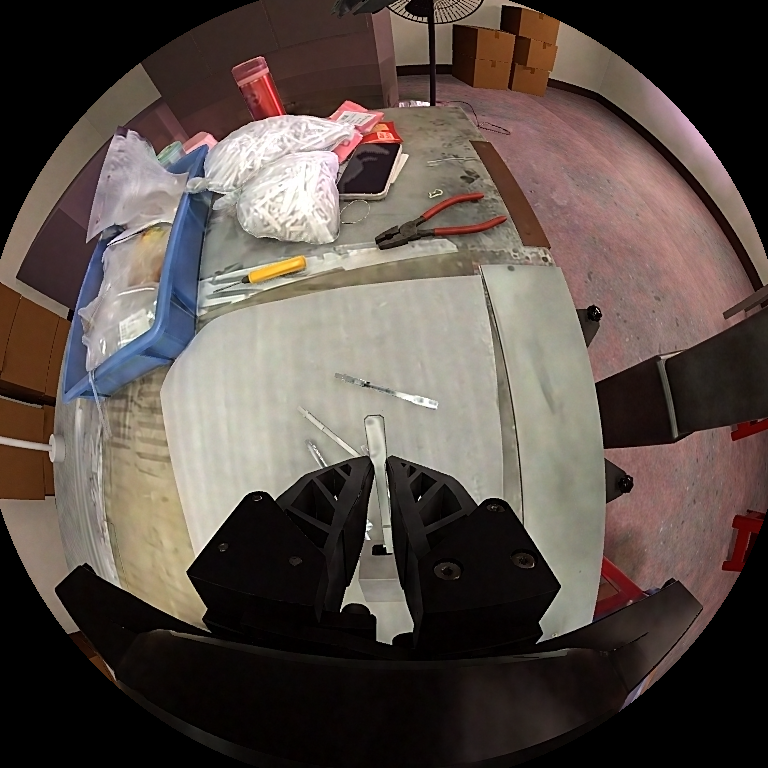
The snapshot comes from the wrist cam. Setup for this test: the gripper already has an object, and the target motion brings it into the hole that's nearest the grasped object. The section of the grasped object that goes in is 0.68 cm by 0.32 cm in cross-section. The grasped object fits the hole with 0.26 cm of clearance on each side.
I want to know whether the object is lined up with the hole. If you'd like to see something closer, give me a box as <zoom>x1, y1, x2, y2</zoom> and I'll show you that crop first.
<zoom>340, 500, 440, 600</zoom>
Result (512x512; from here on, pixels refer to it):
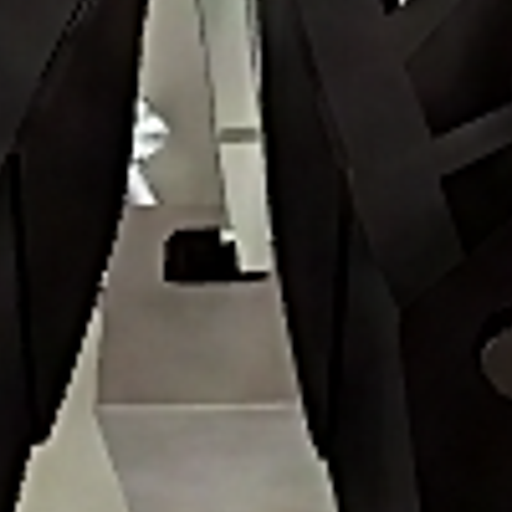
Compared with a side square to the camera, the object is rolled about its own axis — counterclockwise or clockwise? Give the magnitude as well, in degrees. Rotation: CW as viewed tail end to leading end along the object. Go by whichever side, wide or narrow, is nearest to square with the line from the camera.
Can't tell exactly from this view: probably between 10° clockwise and 19° counterclockwise. I'd look again from closer, or from another side.
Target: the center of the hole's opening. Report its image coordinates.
(216, 255)
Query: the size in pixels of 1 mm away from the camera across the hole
6.0
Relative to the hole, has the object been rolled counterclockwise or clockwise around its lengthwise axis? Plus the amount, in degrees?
Can't tell exactly from this view: probably between 13° clockwise and 16° counterclockwise. A closer look or another angle would help.
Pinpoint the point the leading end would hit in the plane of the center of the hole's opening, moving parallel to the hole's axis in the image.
(258, 285)
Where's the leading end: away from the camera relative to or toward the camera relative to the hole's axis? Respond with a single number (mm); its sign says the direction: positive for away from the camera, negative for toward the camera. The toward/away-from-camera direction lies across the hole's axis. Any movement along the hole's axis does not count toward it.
-5.9
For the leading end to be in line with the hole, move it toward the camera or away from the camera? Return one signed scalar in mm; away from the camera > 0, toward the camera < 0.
5.9
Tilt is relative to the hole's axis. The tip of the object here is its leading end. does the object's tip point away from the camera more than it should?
yes
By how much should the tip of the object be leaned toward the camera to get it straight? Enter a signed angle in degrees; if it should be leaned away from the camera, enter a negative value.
6°
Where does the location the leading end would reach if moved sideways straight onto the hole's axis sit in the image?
(211, 231)
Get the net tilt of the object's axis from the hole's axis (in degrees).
6°
